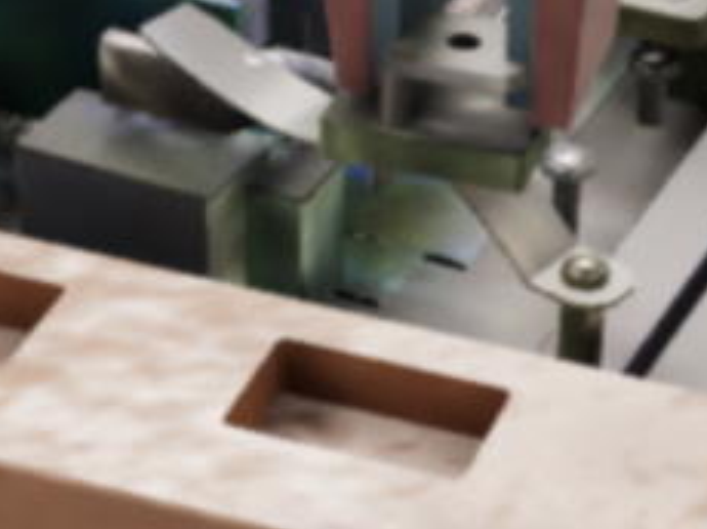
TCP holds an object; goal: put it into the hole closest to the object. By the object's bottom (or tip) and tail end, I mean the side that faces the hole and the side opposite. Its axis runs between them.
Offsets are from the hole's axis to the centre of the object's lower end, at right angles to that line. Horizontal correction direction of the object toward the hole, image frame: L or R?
L

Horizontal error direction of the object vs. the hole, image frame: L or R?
R

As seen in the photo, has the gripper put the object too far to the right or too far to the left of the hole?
It has put it too far to the right.

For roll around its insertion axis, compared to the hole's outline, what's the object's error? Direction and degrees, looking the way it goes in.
Counterclockwise 3°

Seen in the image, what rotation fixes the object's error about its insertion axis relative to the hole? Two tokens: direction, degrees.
clockwise 3

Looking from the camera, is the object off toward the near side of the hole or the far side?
Far side

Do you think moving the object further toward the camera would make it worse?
No
